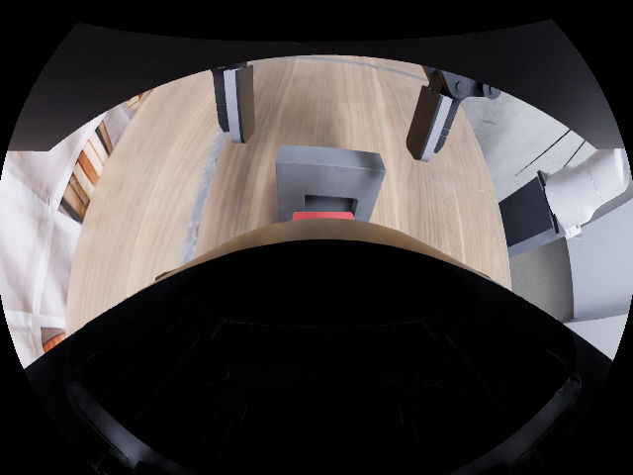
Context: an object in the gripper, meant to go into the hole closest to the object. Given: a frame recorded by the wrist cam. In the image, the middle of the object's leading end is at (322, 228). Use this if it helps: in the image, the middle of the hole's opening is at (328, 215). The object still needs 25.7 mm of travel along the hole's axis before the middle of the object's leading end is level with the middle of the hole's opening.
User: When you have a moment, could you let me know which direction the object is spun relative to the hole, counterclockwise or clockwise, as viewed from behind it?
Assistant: Counterclockwise
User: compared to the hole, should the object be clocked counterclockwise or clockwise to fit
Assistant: clockwise
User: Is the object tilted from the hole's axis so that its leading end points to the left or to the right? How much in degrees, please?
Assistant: left, 1 deg
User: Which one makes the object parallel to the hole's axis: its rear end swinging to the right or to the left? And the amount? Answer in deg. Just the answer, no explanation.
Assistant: left, 1 deg
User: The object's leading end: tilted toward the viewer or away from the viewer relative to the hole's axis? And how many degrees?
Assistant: toward, 4 deg
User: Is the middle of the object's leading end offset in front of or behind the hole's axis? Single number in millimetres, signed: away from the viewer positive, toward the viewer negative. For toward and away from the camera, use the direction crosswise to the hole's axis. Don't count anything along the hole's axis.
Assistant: -12.8
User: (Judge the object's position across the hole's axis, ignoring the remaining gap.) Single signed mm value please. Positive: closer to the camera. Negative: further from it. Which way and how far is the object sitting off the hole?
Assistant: 12.8
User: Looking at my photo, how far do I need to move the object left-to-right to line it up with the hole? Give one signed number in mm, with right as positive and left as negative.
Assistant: +4.8 mm
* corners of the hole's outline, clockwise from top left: (303, 194), (358, 198), (349, 233), (302, 230)
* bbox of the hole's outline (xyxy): [302, 194, 358, 233]
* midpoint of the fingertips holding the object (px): (322, 250)
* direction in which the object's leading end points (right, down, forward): [0.02, -0.82, 0.57]
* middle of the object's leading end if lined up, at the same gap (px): (329, 238)
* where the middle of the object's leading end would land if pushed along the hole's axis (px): (323, 205)
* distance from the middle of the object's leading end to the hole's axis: 13.6 mm
